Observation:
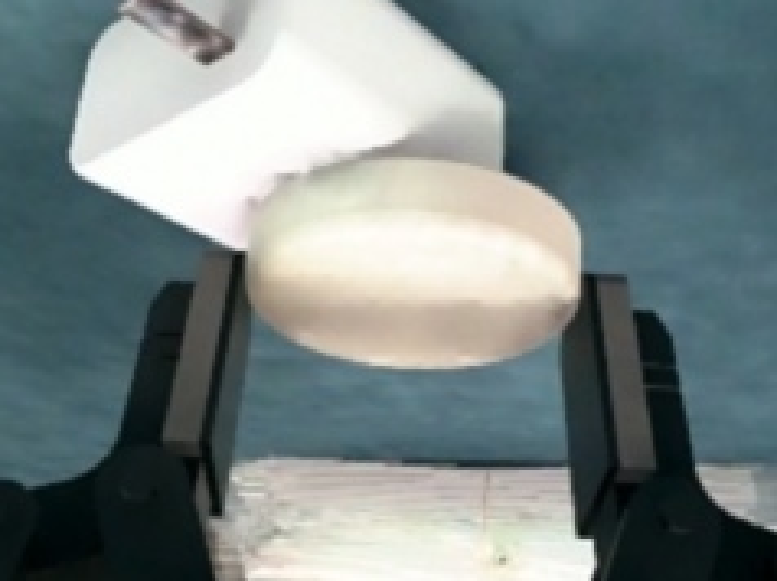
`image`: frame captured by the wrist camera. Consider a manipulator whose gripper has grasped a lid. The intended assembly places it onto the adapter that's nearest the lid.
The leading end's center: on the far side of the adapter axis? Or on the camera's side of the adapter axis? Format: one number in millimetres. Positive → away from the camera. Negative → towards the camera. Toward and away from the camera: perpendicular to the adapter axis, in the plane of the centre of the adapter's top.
7.5

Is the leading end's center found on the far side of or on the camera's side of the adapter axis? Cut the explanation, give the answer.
far side

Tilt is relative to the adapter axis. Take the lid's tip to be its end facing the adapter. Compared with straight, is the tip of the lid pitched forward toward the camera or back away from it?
The tip is pitched back away from the camera.

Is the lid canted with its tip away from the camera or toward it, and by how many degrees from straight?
Tip away from the camera, 2°

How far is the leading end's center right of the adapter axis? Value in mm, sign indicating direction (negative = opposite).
21.6

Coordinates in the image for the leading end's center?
[413, 246]

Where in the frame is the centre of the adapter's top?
[285, 203]

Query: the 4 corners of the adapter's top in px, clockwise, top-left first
[69, 177], [260, 78], [490, 228], [302, 287]

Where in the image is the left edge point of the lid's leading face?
[249, 232]

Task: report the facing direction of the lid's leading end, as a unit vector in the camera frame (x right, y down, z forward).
[0.05, -0.90, 0.42]

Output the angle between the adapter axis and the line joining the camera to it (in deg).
62°

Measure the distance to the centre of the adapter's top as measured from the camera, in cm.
16.2 cm

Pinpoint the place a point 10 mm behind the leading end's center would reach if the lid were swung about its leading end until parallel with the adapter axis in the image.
[411, 300]

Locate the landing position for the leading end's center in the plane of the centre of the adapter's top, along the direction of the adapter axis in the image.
[414, 235]
